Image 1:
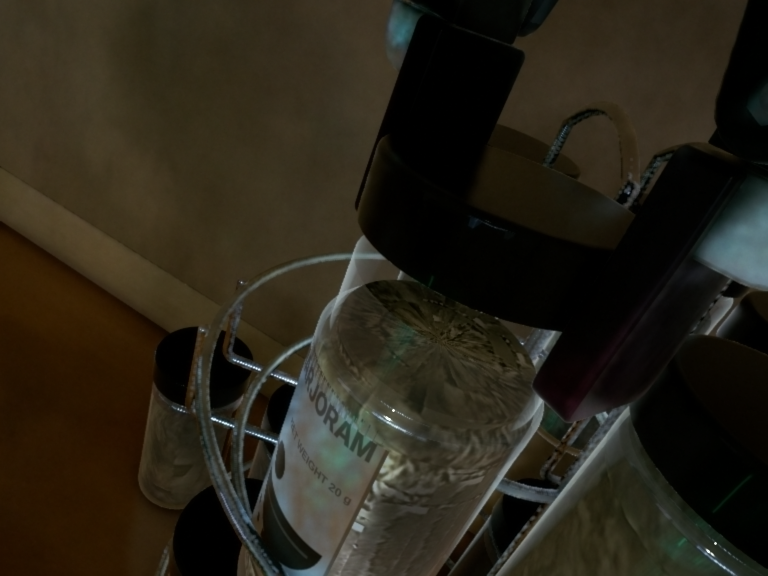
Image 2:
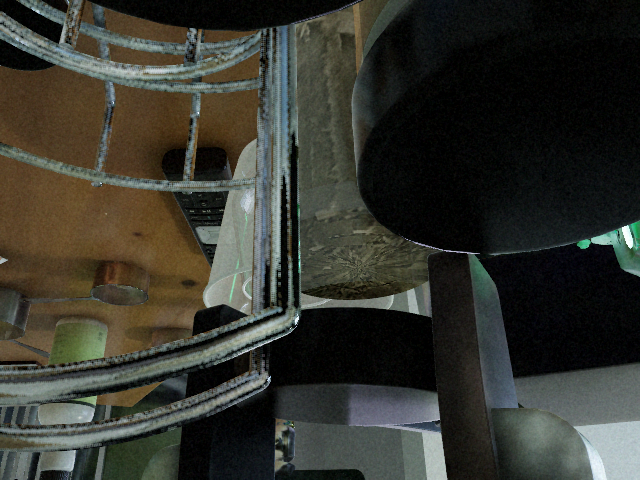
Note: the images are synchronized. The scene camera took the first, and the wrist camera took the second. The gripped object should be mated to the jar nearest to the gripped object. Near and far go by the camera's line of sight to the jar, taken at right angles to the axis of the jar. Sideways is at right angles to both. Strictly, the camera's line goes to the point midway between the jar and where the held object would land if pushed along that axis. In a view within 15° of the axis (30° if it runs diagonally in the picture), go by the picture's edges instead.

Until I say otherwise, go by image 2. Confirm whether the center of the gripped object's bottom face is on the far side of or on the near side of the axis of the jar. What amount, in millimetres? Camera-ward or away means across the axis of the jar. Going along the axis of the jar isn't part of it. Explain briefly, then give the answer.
Image 2: leading end at x=350, y=344, jar at x=358, y=267
Image 1: leading end at x=487, y=251, jar at x=440, y=340
Let g be the gap along the axis, d the offset away from image 2's camera, and s the offset to the right in image 2
s ≈ -2.6 mm
In image 2 it looks 15.2 mm out along the axis: 0.9 g + 0.43 d = 15.2
In image 1 it looks 0.5 mm across the axis (right is positive): -0.88 d + 0.47 s = 0.5
Solving: g = 17.8 mm, d = -2.0 mm
Answer: Near side, 2.0 mm

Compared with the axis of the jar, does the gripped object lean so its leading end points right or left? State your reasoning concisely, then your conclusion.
Leading end at x=350, y=344
10 mm back along its center line: x=349, y=395
If it were straight, that would be at x=352, y=395
The difference has a component of 3.0 px left
At about 5.22 px/mm, that's 3.0 / 5.22 = 0.6 mm
Its rear end leans asin(0.6 / 10) = 3° that way, so its leading end points right
Answer: Right

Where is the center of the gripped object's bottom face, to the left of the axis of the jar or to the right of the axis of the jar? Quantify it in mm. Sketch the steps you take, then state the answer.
Leading end at x=350, y=344, jar at x=358, y=267
Gap along the axis ≈ 17.7 mm
Pushed straight on, it lands at x=346, y=264
Its miss has a component of 12.0 px left
Scale that way ≈ 4.63 px/mm
Offset = 12.0 / 4.63 = 2.6 mm
Answer: Left, 2.6 mm

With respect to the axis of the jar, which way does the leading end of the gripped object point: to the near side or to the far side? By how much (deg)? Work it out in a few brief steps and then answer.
Leading end at x=350, y=344
10 mm back along its center line: x=349, y=395
If it were straight, that would be at x=352, y=395
The difference has a component of 0.3 px to the far side
At about 1.19 px/mm, that's 0.3 / 1.19 = 0.3 mm
Its rear end leans asin(0.3 / 10) = 2° that way, so its leading end points to the near side
Answer: Near side, 2°

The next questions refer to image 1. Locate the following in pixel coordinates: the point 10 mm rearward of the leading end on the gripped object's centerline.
x=511, y=196

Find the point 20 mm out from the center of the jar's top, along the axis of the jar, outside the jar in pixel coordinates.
x=488, y=245

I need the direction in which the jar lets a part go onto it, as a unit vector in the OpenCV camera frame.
[-0.32, 0.80, 0.50]

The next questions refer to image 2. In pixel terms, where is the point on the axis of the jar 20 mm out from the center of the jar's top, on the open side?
x=363, y=357

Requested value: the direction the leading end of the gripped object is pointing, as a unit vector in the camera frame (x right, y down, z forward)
[0.03, -0.90, 0.44]

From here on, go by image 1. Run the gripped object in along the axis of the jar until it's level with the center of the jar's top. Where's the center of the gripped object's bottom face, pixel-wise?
x=447, y=333

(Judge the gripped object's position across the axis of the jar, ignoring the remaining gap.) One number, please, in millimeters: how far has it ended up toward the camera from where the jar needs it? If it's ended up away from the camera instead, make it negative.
-3.2 mm
